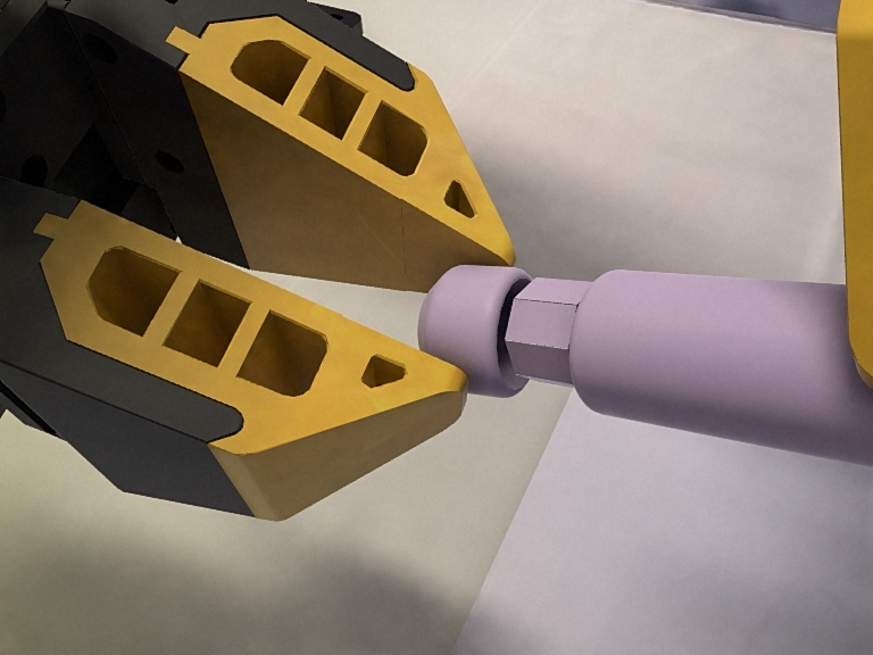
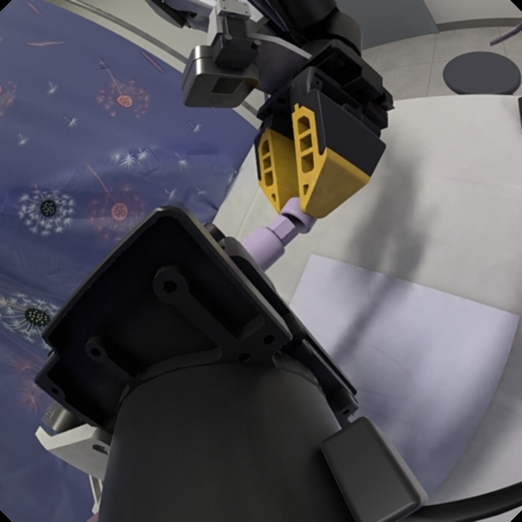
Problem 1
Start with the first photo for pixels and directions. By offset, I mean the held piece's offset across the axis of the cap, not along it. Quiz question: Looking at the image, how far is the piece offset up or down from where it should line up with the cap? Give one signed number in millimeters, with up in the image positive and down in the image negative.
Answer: +1 mm

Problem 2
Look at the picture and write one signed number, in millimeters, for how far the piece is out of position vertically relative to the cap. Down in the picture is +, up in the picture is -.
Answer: -1 mm

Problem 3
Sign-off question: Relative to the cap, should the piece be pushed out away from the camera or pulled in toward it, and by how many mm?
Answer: Out away from the camera, 2 mm

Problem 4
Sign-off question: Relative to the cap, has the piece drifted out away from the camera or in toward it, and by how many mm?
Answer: In toward the camera, 2 mm

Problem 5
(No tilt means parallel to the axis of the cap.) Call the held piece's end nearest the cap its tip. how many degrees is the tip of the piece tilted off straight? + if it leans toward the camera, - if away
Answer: -12.6°

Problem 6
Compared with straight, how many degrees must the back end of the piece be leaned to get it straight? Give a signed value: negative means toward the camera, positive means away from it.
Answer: +12.6°

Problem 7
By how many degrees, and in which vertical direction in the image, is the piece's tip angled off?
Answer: 1.9° up
